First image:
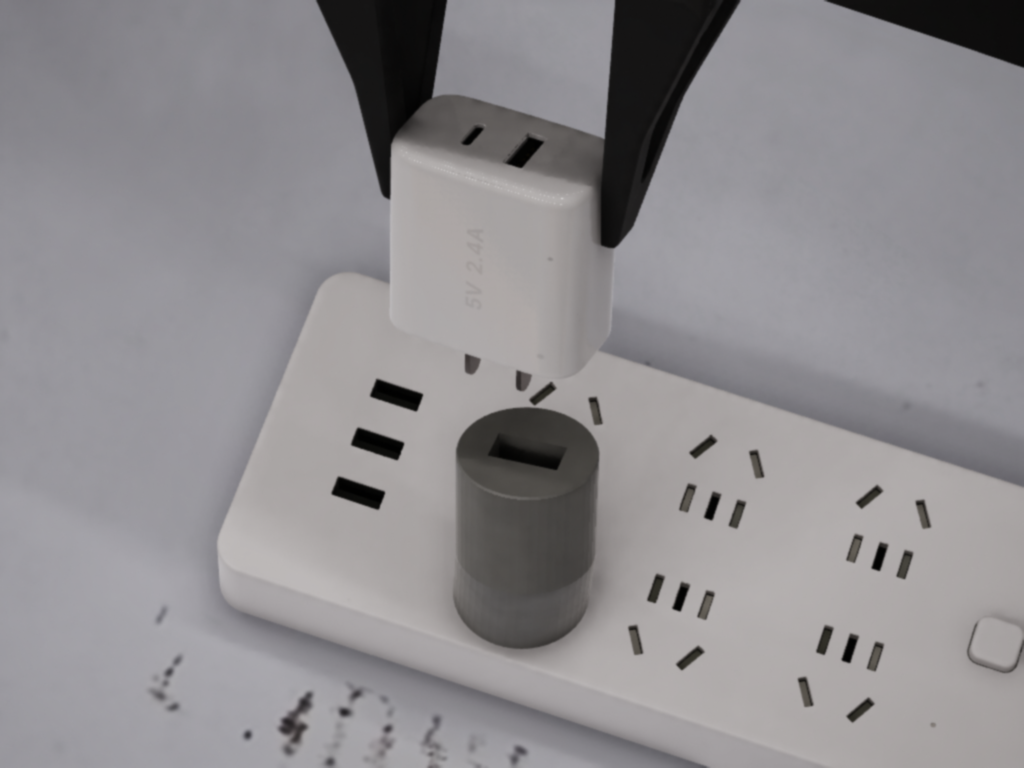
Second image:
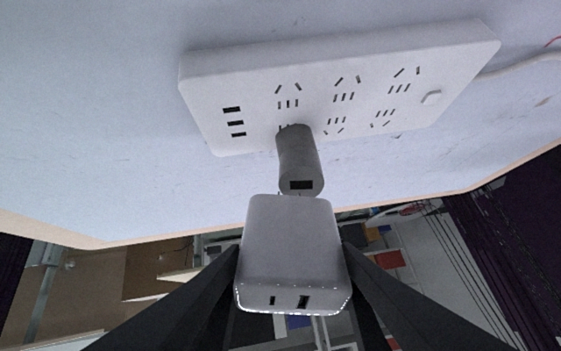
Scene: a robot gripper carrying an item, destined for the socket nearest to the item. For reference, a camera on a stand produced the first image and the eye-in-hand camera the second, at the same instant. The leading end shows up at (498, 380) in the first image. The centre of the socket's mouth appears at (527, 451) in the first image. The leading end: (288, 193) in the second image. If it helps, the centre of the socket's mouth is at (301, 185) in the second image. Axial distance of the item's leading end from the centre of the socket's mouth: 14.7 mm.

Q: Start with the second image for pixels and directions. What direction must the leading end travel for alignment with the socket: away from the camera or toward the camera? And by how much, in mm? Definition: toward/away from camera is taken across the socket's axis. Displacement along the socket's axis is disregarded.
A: 5.5 mm away
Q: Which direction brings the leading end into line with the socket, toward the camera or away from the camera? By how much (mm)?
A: 5.5 mm away
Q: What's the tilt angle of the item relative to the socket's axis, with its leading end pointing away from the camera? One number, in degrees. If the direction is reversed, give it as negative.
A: 0.1
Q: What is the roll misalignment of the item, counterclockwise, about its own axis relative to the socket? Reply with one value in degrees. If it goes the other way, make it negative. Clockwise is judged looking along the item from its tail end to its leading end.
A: -8.5
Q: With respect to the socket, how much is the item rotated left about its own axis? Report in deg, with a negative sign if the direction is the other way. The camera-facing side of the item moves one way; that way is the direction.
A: -8.5
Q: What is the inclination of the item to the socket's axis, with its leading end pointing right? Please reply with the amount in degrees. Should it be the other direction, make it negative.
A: -0.7
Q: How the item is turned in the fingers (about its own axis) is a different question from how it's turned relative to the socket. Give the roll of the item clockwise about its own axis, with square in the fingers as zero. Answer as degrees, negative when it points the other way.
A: 7.6
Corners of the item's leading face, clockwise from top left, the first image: (475, 364), (531, 383), (521, 395), (465, 377)
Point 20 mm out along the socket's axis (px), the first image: (528, 383)
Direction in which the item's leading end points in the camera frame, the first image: [-0.02, 0.78, 0.62]
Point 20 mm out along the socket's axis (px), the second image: (302, 205)
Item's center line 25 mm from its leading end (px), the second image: (289, 223)
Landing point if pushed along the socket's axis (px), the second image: (288, 179)
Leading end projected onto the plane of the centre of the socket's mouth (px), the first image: (497, 429)
